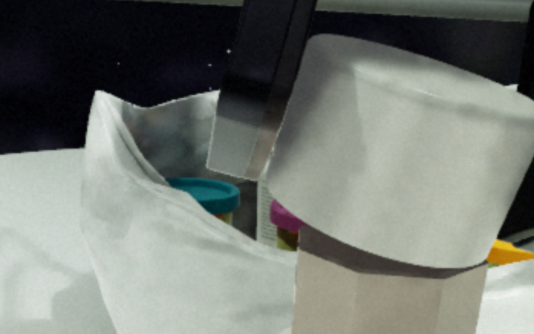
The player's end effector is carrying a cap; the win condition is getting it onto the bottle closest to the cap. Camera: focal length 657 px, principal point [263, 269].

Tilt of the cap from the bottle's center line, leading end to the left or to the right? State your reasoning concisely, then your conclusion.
Leading end at [376, 207]
10 mm back along its center line: [404, 135]
If it were straight, that would be at [386, 130]
The difference has a component of 18.8 px to the right
At about 8.18 px/mm, that's 18.8 / 8.18 = 2.3 mm
Its tail end leans asin(2.3 / 10) = 13° that way, so its leading end points to the left
Answer: Left
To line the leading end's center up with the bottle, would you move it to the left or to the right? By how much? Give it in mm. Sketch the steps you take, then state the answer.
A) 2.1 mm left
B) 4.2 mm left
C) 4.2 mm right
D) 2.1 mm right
Leading end at [376, 207], bottle at [388, 242]
Gap along the axis ≈ 3.9 mm
Pushed straight on, it lands at [373, 236]
Its miss has a component of 16.1 px to the left
Scale that way ≈ 7.77 px/mm
Offset = 16.1 / 7.77 = 2.1 mm
Answer: D
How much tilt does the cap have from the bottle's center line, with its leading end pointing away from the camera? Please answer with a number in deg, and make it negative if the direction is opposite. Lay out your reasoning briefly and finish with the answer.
If it were straight, the cap would be seen about 76° from end-on
It's seen about 71° from end-on
Its tail end leans 76 - 71 = 5° nearer to the camera, so its leading end points further from the camera
Answer: 5
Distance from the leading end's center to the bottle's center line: 2.9 mm
